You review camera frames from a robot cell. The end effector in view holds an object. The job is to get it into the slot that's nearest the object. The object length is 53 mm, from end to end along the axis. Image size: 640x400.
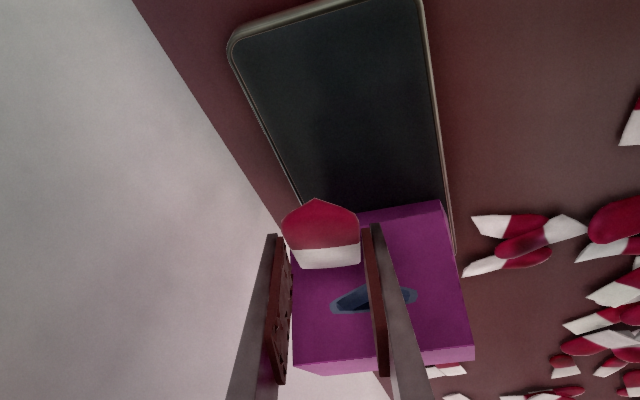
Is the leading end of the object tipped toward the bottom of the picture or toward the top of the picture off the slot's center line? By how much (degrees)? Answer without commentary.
Up, 3°
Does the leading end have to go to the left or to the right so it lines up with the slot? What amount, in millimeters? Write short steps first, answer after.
Leading end at [330, 262], slot at [371, 295]
Gap along the axis ≈ 5.7 mm
Pushed straight in, it lands at [334, 266]
Its miss has a component of 36.1 px to the left
Scale that way ≈ 2.45 px/mm
Offset = 36.1 / 2.45 = 14.7 mm
Answer: Right, 14.7 mm
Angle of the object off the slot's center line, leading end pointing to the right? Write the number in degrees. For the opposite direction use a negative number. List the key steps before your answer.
Leading end at [330, 262]
50 mm back along its center line: [315, 209]
If it were straight, that would be at [280, 206]
The difference has a component of 34.4 px to the right
At about 3.22 px/mm, that's 34.4 / 3.22 = 10.7 mm
Its back end leans asin(10.7 / 50) = 12° that way, so its leading end points to the left
Answer: -12
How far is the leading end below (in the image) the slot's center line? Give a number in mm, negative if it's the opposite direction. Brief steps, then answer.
Leading end at [330, 262], slot at [371, 295]
Gap along the axis ≈ 5.7 mm
Pushed straight in, it lands at [334, 266]
Its miss has a component of 33.0 px toward the top of the picture
Scale that way ≈ 2.44 px/mm
Offset = 33.0 / 2.44 = 13.5 mm
Answer: -13.5
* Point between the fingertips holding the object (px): [326, 254]
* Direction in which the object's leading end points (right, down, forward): [0.11, 0.44, 0.89]
